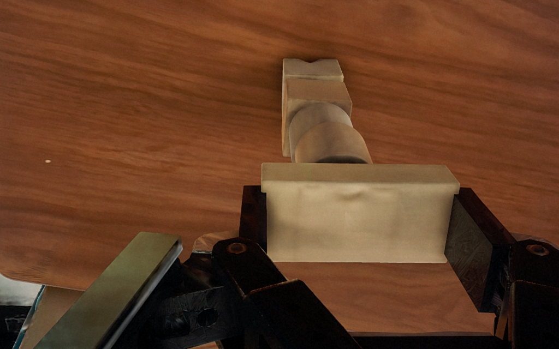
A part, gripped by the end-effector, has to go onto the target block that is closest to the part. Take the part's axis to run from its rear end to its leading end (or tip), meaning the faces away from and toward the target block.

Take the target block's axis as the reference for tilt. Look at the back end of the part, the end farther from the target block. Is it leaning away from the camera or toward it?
Toward it
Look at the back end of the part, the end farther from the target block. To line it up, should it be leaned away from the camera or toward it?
Away
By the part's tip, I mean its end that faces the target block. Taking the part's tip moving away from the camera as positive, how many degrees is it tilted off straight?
4°
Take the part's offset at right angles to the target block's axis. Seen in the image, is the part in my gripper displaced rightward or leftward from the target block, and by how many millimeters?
Rightward, 3 mm
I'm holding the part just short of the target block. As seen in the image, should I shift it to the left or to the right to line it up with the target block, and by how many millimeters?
To the left, 3 mm
